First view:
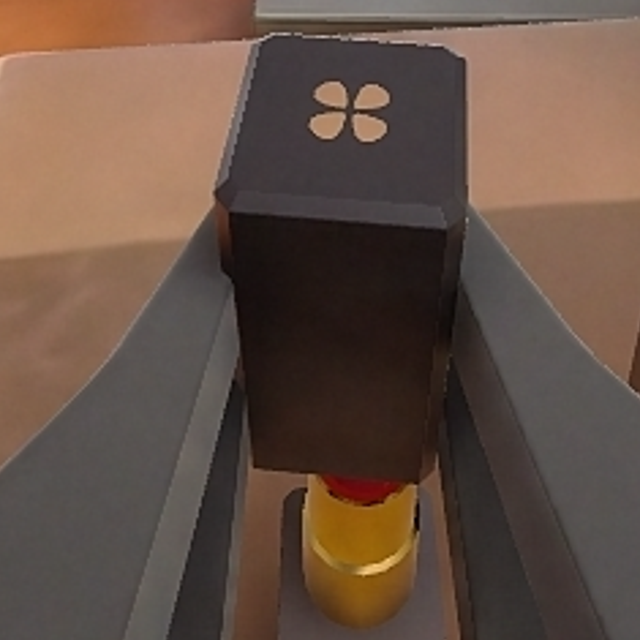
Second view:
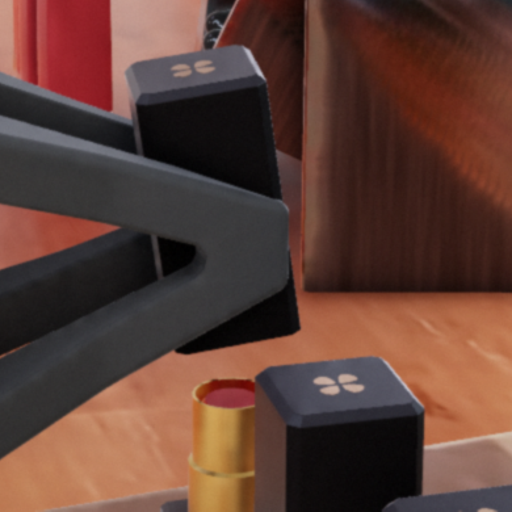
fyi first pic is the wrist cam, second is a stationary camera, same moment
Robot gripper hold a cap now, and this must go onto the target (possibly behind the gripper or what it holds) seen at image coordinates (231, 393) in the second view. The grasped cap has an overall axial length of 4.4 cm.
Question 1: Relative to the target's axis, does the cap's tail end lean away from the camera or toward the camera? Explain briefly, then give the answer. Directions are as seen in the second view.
Leading end at [230, 320]
30 mm back along its center line: [205, 150]
If it were straight, that would be at [231, 147]
The difference has a component of 1.6 px toward the camera
At about 1.9 px/mm, that's 1.6 / 1.9 = 0.8 mm
Its tail end leans asin(0.8 / 30) = 2° that way, so its leading end points away from the camera
So: toward
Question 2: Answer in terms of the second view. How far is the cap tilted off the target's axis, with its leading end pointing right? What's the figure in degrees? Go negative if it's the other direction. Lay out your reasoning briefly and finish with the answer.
Leading end at [230, 320]
30 mm back along its center line: [205, 150]
If it were straight, that would be at [231, 147]
The difference has a component of 26.1 px left
At about 6.24 px/mm, that's 26.1 / 6.24 = 4.2 mm
Its tail end leans asin(4.2 / 30) = 8° that way, so its leading end points right
So: 8
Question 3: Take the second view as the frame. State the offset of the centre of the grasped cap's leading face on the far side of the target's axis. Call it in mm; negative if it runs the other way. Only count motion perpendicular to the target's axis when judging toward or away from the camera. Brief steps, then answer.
The second view: leading end at [230, 320], target at [231, 393]
The first view: leading end at [345, 379], target at [363, 449]
Let g be the gap along the axis, d the offset away from the second view's camera, and s the offset to the right in the second view
s ≈ -0.2 mm
In the second view it looks 12.0 mm out along the axis: 0.92 g + 0.4 d = 12.0
In the first view it looks -2.4 mm across the axis (right is positive): -0.98 d + 0.19 s = -2.4
Solving: g = 12.0 mm, d = 2.4 mm
So: 2.4
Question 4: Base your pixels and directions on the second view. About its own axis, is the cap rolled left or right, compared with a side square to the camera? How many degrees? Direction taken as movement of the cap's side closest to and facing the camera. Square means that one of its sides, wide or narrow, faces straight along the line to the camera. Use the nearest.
right, 5°
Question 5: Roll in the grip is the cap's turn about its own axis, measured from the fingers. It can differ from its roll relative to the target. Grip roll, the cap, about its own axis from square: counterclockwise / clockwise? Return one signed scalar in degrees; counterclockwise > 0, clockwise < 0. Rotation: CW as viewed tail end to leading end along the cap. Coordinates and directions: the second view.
-7
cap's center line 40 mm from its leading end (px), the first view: [349, 140]
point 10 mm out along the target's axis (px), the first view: [365, 394]
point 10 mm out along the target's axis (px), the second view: [232, 337]
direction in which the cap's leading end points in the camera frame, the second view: [0.12, 0.93, 0.36]
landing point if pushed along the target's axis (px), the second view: [230, 387]
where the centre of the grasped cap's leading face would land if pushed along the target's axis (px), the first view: [344, 446]
